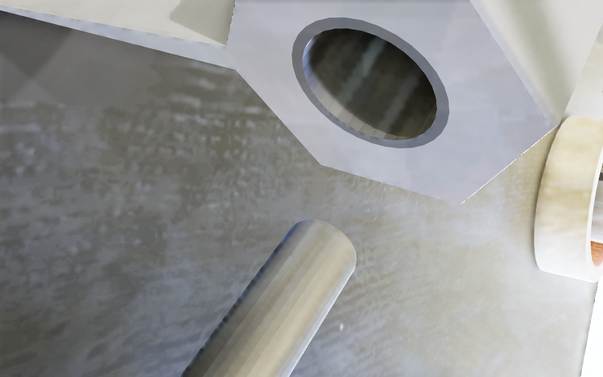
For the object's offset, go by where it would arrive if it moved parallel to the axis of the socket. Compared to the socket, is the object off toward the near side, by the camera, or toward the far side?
Toward the far side, 22 mm.
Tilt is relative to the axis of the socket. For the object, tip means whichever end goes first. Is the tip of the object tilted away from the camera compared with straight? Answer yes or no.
yes
